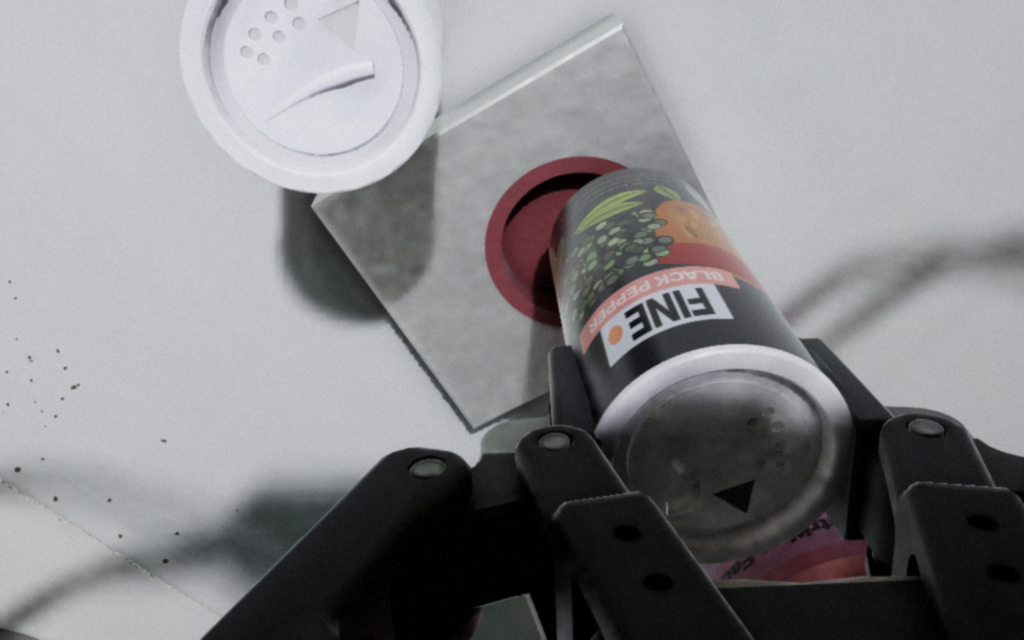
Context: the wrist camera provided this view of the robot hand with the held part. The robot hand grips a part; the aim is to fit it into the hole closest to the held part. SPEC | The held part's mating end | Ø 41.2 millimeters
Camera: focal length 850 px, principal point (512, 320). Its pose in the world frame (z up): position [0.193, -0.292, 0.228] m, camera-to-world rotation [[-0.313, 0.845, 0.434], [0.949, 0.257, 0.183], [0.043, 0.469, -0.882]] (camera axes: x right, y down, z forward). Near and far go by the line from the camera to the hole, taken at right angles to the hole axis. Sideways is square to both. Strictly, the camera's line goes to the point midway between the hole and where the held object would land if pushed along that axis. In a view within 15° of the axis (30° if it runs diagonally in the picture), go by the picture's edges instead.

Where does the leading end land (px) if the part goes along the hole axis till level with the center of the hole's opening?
(619, 217)
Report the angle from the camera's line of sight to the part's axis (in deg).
25°
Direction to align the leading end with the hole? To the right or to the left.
Left
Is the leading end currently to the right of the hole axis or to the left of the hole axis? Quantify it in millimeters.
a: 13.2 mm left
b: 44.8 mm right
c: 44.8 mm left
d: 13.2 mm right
d
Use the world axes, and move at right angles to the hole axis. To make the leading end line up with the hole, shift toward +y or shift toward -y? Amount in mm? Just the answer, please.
-y, 7.9 mm
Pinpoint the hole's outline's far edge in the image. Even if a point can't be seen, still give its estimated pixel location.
(600, 309)
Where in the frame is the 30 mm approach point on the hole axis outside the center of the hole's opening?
(591, 295)
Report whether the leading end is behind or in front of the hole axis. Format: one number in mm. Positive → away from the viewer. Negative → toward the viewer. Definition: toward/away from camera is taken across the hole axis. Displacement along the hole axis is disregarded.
-3.8
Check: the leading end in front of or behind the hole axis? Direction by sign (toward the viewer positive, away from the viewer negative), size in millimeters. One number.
3.8
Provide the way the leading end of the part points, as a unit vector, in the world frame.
[0.00, 0.01, -1.00]
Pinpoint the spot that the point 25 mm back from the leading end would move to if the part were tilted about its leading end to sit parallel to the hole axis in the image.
(650, 292)
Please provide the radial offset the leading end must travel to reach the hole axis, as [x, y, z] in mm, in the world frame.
[11.2, -7.9, 0.0]
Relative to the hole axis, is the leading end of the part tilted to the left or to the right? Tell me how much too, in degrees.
0°
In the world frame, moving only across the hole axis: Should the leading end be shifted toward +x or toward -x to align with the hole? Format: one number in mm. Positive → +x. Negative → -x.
11.2
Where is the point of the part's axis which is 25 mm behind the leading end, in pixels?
(650, 292)
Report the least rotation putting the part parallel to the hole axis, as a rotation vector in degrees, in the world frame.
[0, 0, 0]
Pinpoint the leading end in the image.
(632, 247)
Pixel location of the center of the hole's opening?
(577, 246)
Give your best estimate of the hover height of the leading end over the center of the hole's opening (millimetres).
20.4 mm
